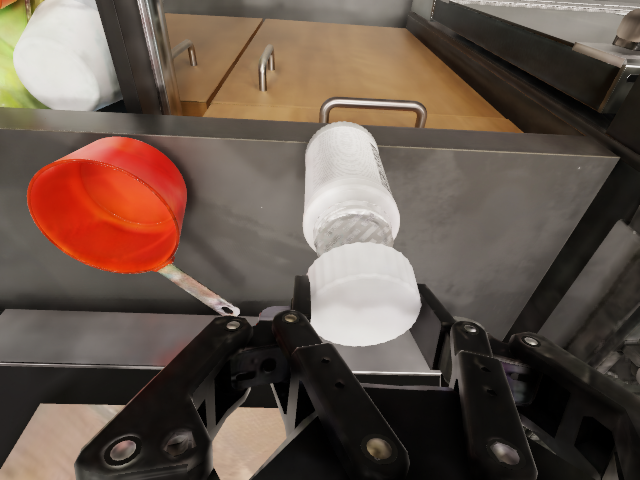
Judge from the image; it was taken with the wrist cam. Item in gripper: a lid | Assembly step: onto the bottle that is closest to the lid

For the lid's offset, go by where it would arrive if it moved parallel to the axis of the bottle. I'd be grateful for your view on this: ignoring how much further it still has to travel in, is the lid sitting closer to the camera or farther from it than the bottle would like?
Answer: farther
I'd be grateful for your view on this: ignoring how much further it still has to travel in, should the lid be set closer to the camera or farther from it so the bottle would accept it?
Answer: closer
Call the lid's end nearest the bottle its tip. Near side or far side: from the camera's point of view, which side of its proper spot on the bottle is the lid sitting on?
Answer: Far side
